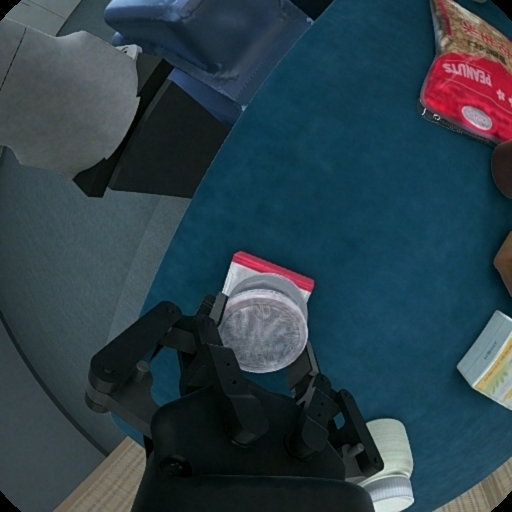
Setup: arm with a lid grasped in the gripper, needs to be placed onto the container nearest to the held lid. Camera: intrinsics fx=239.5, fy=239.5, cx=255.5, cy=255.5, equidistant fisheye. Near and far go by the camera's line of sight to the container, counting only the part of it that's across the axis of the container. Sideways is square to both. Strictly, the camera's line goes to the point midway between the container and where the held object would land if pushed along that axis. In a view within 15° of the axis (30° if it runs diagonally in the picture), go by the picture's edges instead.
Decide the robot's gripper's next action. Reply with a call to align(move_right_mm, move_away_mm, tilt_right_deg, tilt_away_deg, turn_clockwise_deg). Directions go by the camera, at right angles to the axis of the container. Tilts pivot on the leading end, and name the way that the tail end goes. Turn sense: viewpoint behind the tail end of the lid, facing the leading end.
align(-1.8, -3.5, -14, 0, 0)

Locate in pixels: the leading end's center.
[260, 330]

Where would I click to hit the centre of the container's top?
[262, 320]

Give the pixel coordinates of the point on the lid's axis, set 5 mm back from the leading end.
[260, 334]

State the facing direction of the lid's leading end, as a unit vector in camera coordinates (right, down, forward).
[0.02, -0.26, 0.97]
